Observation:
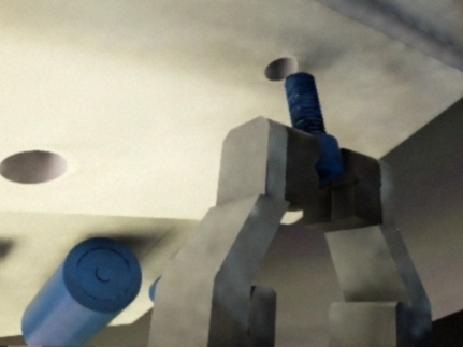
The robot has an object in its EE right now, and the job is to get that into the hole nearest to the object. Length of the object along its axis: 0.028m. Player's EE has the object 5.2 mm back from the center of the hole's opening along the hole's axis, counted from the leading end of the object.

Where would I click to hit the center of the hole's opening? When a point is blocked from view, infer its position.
(281, 69)

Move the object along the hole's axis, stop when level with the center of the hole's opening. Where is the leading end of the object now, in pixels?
(293, 65)

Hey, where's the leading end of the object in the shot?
(299, 80)

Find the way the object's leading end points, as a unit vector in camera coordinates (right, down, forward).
[-0.15, -0.85, 0.50]

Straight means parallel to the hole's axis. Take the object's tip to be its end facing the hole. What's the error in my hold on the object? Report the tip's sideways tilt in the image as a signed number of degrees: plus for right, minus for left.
9°

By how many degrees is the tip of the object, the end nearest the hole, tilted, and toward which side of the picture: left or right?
9° to the right

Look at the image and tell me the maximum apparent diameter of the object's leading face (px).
31

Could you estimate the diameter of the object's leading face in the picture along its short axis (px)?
18

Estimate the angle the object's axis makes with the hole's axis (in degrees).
9
